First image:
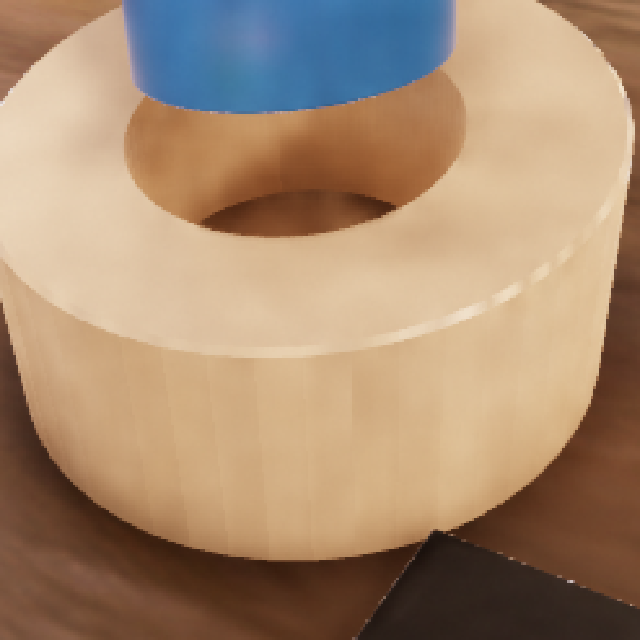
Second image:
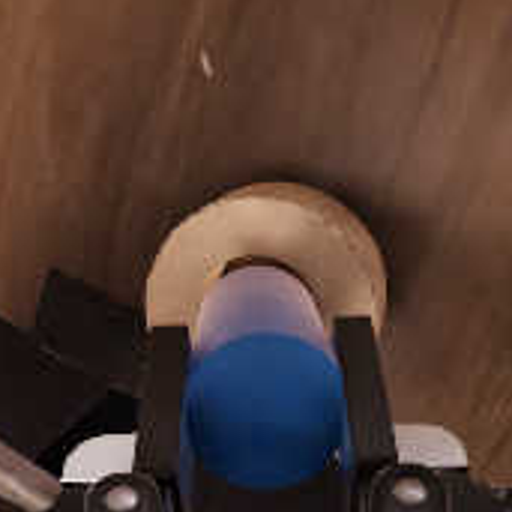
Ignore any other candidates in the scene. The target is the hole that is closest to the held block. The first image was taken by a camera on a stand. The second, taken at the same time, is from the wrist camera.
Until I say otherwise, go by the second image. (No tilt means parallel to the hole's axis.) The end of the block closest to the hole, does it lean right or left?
It leans left.

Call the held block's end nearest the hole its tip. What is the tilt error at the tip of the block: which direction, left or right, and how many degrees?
Left, 14.6°

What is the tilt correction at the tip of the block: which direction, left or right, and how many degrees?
Right, 14.6°

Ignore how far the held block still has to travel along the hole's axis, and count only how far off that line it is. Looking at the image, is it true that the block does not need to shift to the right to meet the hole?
Yes

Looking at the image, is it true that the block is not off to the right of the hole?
No

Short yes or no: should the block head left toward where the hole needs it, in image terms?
Yes

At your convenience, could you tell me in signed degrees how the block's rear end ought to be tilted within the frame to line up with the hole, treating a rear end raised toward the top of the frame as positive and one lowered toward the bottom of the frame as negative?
-3.3°
